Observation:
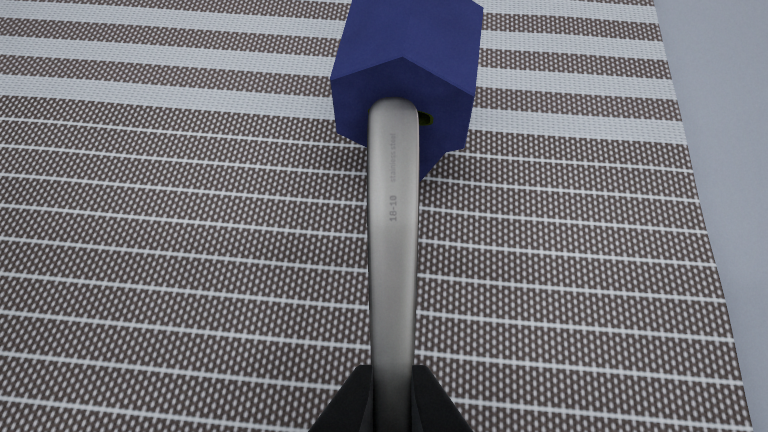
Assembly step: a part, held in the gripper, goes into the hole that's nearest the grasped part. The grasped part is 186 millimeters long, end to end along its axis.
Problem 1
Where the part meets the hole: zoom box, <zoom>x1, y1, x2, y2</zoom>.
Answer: <zoom>260, 0, 510, 250</zoom>
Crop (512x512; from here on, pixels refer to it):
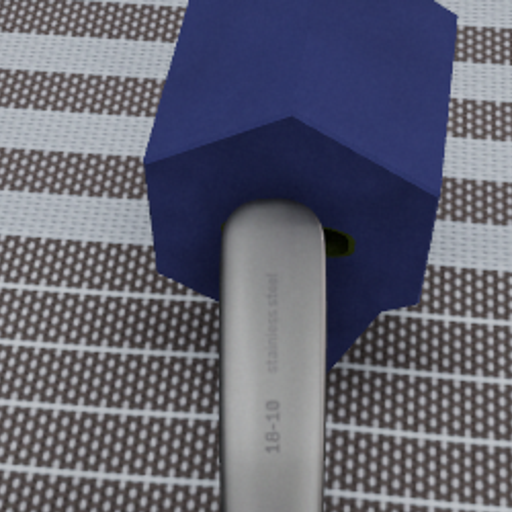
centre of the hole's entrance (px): (287, 238)
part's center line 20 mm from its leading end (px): (272, 333)
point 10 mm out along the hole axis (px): (276, 295)
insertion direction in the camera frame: [0.16, -0.85, 0.51]
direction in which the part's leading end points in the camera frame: [0.01, -0.90, 0.43]
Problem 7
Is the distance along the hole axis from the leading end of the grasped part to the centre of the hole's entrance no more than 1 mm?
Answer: yes
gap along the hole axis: 0.2 mm
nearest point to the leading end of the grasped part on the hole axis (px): (287, 239)
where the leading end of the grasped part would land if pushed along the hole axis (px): (273, 199)
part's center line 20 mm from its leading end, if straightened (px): (248, 322)
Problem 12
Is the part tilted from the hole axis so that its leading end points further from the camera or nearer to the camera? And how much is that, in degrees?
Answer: 5 degrees nearer
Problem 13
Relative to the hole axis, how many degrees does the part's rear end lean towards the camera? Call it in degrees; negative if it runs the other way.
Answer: -5
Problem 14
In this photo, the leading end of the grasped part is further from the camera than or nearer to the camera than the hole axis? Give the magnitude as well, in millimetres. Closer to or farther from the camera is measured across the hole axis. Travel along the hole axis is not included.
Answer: 6.9 mm nearer
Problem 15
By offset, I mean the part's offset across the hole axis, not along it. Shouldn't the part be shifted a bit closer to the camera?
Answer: No
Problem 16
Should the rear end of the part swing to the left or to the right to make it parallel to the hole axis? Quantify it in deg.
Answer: 9 degrees left
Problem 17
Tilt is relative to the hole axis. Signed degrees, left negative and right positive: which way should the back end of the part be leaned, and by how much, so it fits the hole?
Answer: -9°
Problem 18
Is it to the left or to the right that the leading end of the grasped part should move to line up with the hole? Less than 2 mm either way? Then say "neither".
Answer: right
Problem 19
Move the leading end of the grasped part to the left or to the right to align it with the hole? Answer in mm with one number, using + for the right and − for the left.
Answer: 2.8
